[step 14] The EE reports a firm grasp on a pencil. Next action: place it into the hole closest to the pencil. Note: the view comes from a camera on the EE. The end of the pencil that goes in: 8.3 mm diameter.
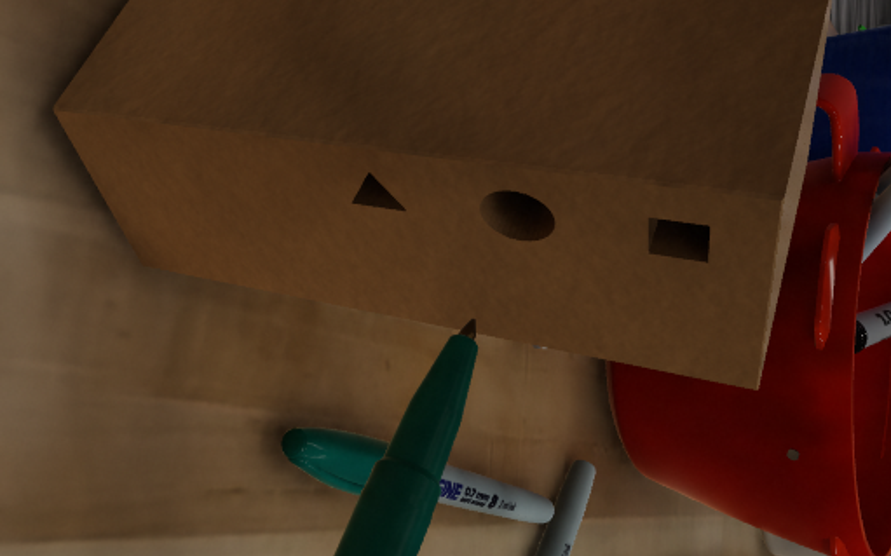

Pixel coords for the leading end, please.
(473, 319)
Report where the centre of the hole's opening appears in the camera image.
(516, 216)
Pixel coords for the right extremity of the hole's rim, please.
(554, 229)
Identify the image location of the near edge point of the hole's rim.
(525, 194)
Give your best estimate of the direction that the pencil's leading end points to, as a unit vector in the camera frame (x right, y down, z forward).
[0.43, -0.82, 0.38]
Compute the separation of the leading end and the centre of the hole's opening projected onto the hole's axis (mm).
18.6
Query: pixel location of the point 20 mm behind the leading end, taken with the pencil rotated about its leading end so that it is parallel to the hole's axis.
(419, 460)
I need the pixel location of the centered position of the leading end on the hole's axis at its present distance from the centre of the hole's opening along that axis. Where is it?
(473, 329)
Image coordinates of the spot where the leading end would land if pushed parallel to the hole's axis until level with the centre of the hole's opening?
(517, 205)
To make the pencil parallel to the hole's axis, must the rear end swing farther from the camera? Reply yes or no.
No
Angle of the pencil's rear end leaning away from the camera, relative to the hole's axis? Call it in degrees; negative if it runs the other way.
+6
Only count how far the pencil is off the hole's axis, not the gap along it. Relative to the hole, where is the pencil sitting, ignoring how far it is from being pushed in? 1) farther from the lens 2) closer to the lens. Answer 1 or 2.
2
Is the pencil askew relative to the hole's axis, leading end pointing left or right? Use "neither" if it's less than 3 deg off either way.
neither
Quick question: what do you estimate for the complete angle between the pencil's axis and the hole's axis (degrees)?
7
